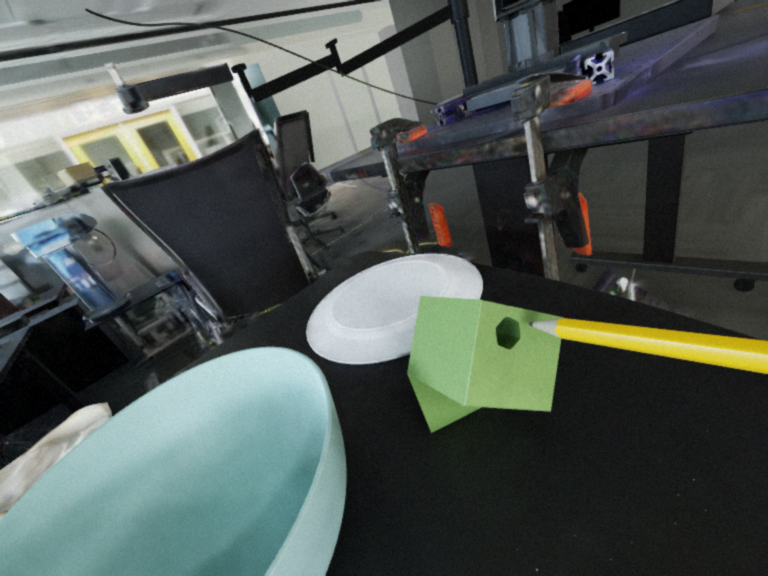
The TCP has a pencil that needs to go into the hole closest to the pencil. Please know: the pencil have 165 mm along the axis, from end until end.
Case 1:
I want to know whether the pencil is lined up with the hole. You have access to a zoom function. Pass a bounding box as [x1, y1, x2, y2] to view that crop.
[470, 250, 590, 370]
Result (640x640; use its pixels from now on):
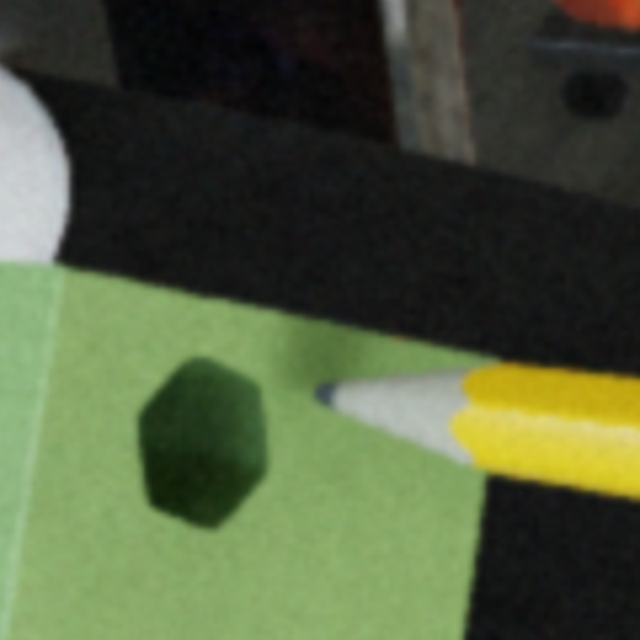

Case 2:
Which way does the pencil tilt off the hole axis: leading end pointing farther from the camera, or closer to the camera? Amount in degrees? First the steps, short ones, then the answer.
Leading end at (318, 392)
20 mm back along its center line: (568, 428)
If it were straight, that would be at (552, 425)
The difference has a component of 17.7 px farther from the camera
At about 10.67 px/mm, that's 17.7 / 10.67 = 1.7 mm
Its tail end leans asin(1.7 / 20) = 5° that way, so its leading end points closer to the camera
=> 5° closer

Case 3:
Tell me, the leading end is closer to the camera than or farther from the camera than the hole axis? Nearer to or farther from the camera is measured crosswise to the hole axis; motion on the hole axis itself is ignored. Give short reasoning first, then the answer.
Leading end at (318, 392), hole at (204, 443)
Gap along the axis ≈ 4.3 mm
Pushed straight in, it lands at (276, 386)
Its miss has a component of 63.3 px farther from the camera
Scale that way ≈ 9.89 px/mm
Offset = 63.3 / 9.89 = 6.4 mm
=> Farther

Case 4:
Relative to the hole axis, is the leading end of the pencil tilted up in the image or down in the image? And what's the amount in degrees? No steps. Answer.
0°

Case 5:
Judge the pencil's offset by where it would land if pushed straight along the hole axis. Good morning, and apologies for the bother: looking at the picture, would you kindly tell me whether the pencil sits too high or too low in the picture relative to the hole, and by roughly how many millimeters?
Too high, by 5.3 mm

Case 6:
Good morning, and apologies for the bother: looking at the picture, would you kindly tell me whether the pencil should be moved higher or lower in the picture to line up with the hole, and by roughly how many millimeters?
Lower, by 5.3 mm
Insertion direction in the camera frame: [-0.37, -0.01, 0.93]
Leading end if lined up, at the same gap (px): (245, 450)
